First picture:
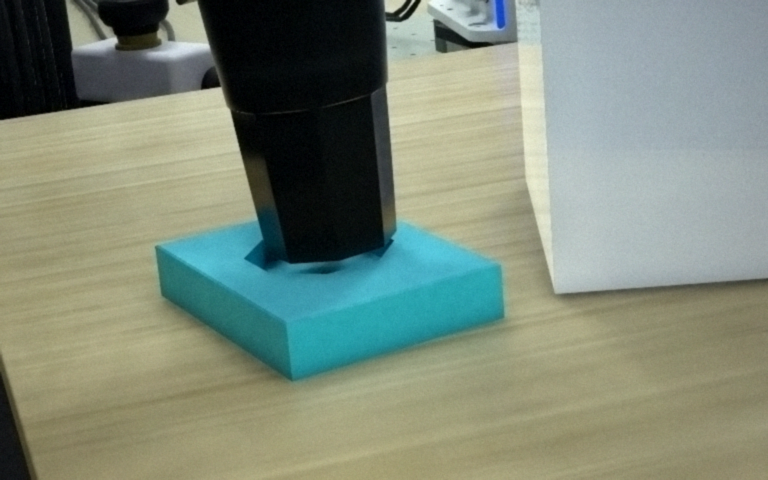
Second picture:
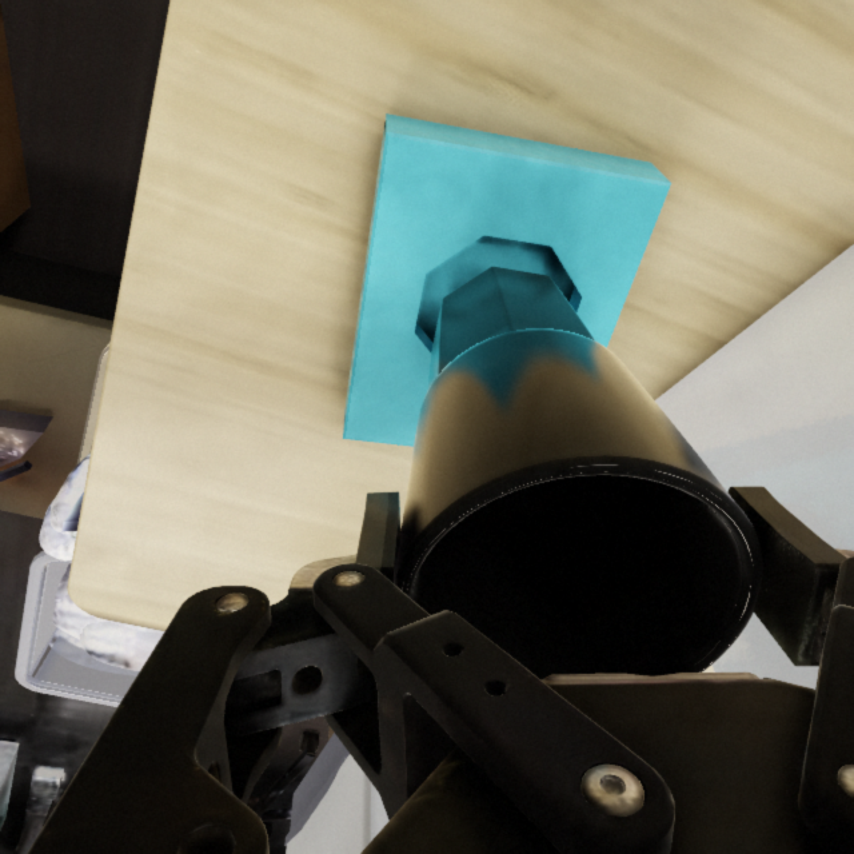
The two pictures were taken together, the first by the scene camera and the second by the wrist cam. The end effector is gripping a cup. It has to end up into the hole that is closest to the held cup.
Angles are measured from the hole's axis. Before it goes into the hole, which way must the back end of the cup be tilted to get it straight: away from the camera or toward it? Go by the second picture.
The back end must be tilted 4° away from the camera.
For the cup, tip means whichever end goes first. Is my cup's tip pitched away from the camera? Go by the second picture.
Yes.
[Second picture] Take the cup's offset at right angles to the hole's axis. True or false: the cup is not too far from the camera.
False
